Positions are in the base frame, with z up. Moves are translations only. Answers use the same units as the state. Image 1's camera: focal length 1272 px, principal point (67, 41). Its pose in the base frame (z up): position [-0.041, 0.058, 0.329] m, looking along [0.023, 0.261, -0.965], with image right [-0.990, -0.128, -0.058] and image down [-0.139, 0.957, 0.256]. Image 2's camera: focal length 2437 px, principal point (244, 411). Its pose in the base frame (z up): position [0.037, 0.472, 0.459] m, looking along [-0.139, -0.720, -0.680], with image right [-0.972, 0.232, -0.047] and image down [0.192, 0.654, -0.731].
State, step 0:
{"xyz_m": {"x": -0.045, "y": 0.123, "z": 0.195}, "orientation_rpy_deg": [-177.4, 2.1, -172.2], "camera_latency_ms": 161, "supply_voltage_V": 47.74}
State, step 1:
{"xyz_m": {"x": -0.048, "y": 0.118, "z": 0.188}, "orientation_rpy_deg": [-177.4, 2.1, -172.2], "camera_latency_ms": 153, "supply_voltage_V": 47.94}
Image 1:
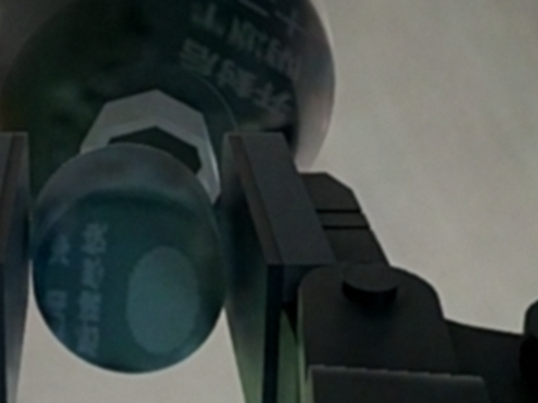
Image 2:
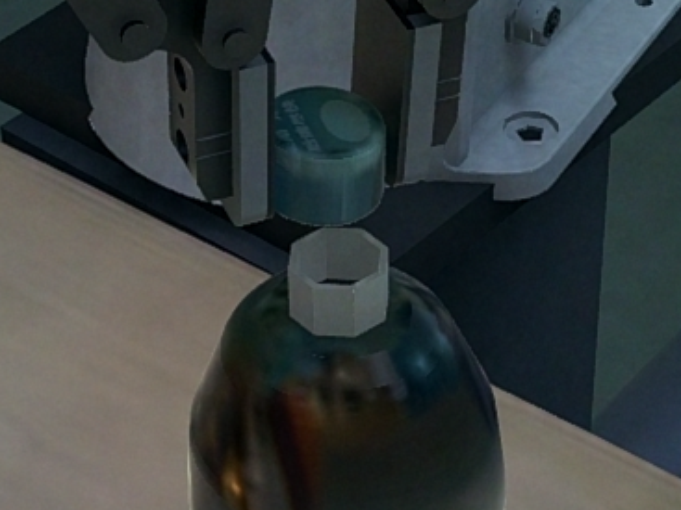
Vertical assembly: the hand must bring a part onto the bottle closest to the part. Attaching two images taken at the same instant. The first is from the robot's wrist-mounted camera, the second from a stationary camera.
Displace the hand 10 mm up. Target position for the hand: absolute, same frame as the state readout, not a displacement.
{"x": -0.048, "y": 0.118, "z": 0.198}

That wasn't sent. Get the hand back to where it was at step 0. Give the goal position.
{"x": -0.045, "y": 0.123, "z": 0.195}

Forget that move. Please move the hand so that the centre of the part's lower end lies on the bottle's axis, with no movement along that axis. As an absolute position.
{"x": -0.051, "y": 0.118, "z": 0.188}
